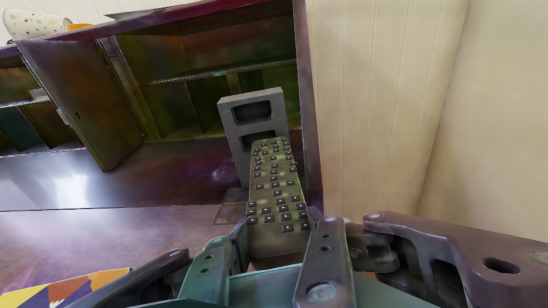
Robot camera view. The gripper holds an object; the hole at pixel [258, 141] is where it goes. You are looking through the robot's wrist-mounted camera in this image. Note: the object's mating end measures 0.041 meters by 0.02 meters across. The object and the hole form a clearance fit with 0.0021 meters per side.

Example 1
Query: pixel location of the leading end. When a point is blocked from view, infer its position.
[270, 144]
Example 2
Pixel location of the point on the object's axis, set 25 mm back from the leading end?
[271, 155]
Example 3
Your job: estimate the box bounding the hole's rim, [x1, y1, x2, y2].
[237, 129, 277, 153]
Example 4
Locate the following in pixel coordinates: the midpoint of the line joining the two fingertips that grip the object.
[279, 226]
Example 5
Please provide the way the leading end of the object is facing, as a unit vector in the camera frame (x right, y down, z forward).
[-0.07, -0.52, 0.85]
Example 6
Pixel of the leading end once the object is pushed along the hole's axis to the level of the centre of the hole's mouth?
[269, 140]
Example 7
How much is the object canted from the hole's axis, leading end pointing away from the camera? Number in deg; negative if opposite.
-3
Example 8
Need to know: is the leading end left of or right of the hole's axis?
right
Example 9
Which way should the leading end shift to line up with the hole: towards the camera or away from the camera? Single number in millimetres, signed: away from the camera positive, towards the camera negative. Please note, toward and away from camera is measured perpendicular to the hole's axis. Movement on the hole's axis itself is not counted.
1
